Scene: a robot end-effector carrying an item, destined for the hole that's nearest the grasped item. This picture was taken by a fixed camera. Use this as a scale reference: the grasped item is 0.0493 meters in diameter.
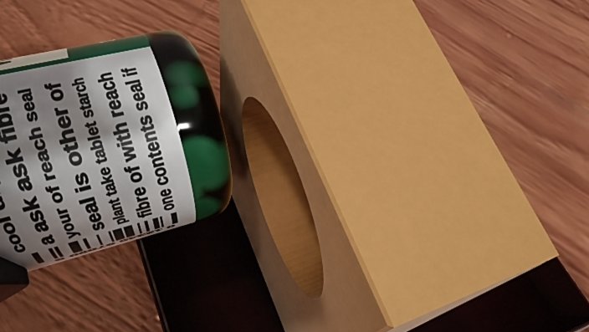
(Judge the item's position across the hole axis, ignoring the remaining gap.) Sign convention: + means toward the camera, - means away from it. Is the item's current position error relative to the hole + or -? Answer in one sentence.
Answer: The error is -.
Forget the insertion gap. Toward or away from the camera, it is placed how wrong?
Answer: Too far away from the camera
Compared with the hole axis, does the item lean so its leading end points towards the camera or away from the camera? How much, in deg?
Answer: 1° away
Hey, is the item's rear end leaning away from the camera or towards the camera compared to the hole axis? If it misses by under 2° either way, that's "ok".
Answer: ok
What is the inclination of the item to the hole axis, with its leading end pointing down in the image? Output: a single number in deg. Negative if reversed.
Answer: +2
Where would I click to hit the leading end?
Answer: (208, 121)
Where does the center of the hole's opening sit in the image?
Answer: (278, 199)
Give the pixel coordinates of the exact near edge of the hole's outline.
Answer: (308, 201)
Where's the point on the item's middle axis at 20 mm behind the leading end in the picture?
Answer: (131, 139)
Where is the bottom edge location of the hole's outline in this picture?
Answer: (309, 298)
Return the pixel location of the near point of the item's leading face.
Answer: (221, 109)
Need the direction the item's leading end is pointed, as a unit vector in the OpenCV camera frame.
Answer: [0.91, -0.27, 0.32]
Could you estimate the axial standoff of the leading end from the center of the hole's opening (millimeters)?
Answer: 7.4
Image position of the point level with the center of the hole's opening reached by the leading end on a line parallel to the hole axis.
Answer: (234, 113)
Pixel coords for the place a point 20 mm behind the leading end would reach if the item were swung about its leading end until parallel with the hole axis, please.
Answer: (132, 142)
